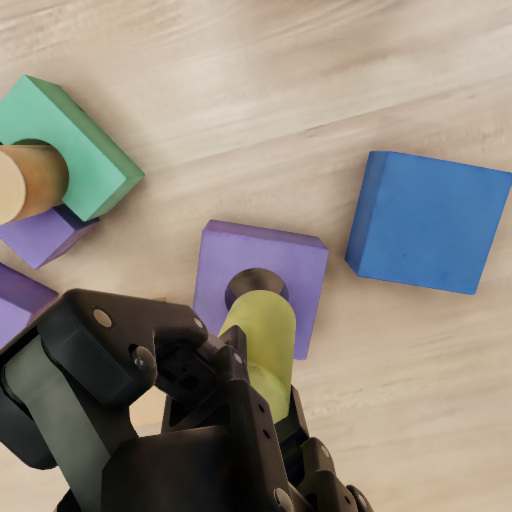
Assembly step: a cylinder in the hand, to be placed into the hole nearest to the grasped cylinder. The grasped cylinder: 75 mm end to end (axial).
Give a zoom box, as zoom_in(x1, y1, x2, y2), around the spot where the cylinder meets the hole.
zoom_in(170, 260, 340, 430)
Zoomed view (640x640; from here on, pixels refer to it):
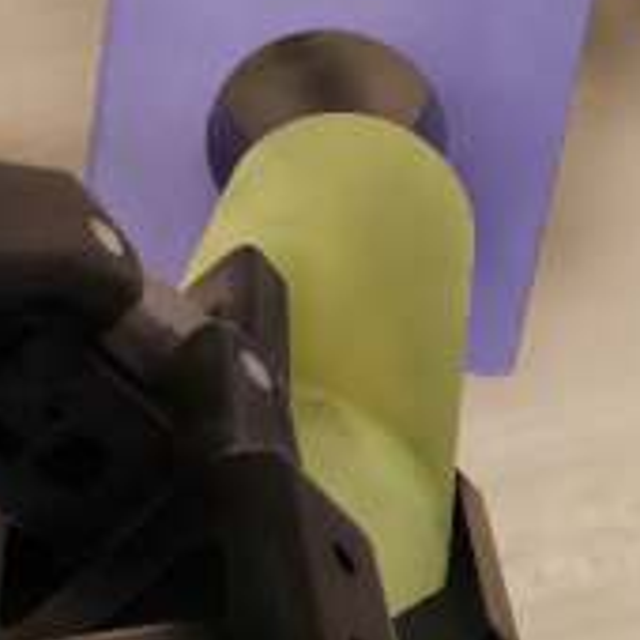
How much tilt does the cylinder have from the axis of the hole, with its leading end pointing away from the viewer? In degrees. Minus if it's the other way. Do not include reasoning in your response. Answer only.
-1
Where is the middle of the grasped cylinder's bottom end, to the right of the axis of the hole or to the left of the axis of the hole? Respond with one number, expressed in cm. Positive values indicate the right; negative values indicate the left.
0.31
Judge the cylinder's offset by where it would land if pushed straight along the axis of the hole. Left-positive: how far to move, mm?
3.1 mm
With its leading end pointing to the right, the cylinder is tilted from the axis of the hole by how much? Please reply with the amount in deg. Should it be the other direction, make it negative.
7
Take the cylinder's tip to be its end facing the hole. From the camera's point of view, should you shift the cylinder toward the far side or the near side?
The near side
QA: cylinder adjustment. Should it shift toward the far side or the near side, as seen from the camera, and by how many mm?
Near side, 5.9 mm
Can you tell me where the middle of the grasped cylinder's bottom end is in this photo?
(346, 229)
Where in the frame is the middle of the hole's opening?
(326, 144)
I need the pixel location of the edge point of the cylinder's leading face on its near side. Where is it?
(345, 110)
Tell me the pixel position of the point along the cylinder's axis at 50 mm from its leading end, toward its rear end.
(299, 412)
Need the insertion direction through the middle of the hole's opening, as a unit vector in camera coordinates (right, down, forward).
[0.01, -0.26, 0.96]
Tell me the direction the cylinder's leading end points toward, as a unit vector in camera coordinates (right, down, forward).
[0.13, -0.28, 0.95]
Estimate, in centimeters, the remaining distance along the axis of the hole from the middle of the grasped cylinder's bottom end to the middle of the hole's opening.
1.98 cm
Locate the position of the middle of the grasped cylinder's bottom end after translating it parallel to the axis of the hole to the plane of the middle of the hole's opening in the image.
(345, 178)
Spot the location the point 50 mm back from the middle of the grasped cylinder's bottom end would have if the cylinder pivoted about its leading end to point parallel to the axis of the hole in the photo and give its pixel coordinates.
(350, 406)
